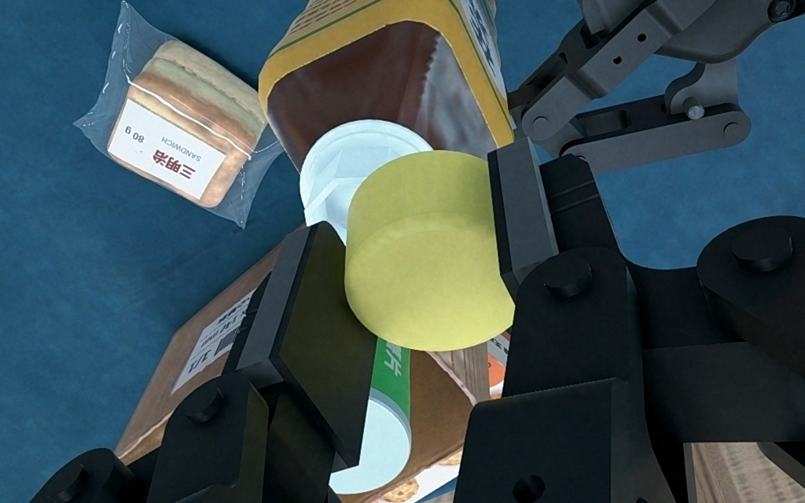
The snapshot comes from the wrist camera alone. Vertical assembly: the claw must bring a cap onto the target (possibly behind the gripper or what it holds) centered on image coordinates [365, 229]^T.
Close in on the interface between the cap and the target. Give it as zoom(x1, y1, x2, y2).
zoom(180, 0, 620, 440)
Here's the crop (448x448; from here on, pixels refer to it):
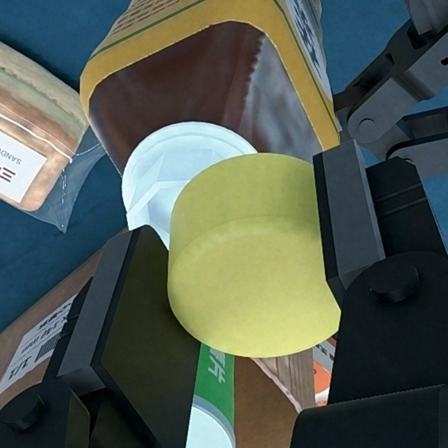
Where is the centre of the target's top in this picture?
[188, 233]
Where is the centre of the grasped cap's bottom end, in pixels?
[260, 226]
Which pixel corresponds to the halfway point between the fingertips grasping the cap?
[252, 257]
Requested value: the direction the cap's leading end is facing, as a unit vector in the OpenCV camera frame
[-0.01, -0.67, 0.74]
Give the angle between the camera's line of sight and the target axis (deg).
32°
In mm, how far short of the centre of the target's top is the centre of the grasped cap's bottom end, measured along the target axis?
17.3 mm
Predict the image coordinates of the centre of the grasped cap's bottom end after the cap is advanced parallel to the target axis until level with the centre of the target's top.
[262, 180]
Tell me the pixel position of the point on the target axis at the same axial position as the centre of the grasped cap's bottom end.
[179, 283]
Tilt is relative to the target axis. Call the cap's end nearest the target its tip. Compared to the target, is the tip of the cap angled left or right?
Left.
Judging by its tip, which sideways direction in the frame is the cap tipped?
Left
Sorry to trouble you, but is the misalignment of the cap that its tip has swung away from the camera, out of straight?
No
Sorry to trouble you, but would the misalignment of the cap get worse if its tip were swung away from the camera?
No
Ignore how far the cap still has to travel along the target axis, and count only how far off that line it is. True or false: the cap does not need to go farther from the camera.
False
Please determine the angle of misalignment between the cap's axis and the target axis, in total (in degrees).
10°
